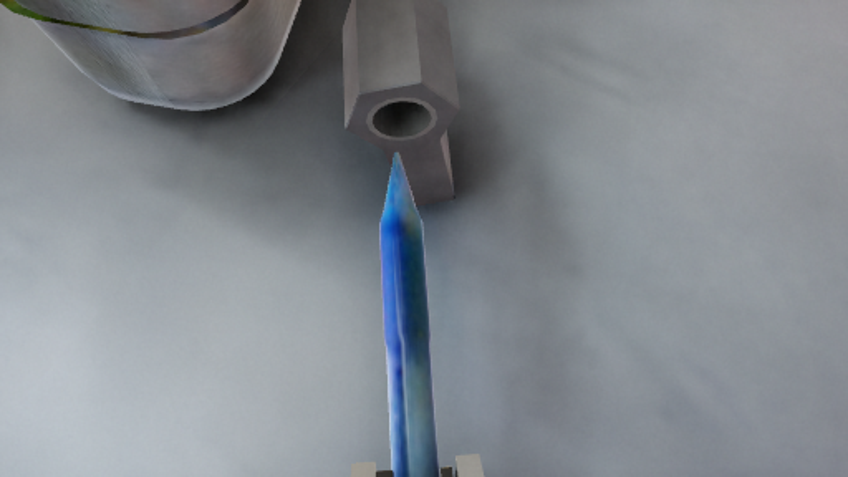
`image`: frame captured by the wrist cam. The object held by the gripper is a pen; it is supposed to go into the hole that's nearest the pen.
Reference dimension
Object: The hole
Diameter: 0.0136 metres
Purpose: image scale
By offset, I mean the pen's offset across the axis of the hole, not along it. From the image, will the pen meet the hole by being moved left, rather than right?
No
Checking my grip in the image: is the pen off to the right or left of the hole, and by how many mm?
Left, 2 mm
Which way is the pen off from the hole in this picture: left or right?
left
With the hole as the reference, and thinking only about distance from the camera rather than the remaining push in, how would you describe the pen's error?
Further from the camera than the target
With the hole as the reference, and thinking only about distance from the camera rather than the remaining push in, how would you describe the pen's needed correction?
Closer to the camera
